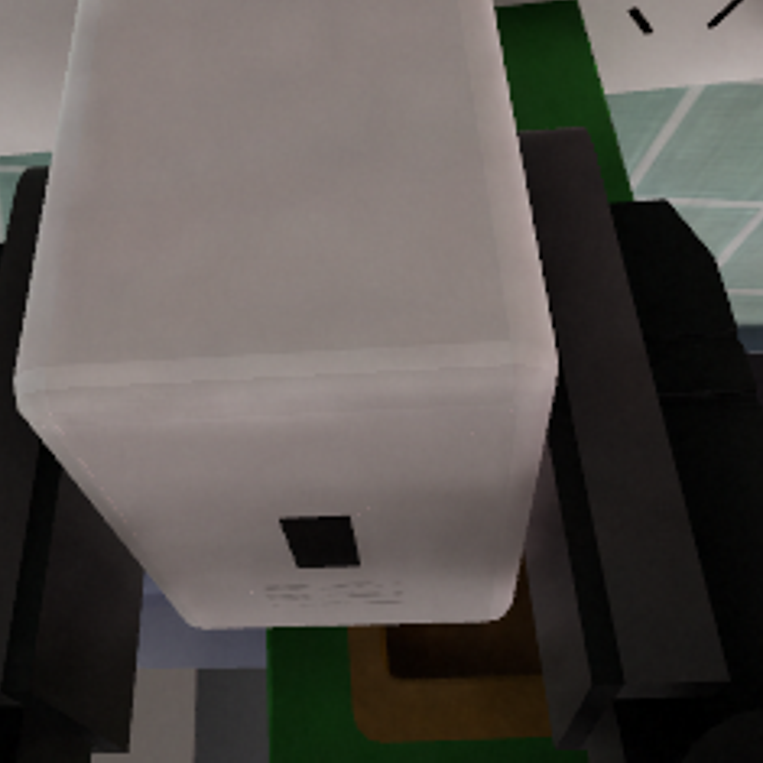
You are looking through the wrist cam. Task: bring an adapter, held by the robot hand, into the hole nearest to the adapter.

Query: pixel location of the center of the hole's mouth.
[487, 449]
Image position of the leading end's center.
[335, 372]
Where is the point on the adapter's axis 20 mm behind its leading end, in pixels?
[316, 267]
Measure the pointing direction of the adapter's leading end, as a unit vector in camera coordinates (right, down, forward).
[0.13, 0.61, 0.78]
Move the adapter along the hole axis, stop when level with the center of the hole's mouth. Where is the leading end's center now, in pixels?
[357, 468]
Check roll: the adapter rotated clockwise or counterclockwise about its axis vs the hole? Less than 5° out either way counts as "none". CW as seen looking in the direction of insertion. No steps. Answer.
none
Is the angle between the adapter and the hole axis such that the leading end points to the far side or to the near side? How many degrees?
1° to the near side
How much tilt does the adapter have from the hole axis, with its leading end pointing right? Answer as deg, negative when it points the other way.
-1
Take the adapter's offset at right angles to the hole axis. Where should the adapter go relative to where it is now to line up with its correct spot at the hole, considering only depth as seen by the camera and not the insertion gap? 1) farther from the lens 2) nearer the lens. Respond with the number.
1
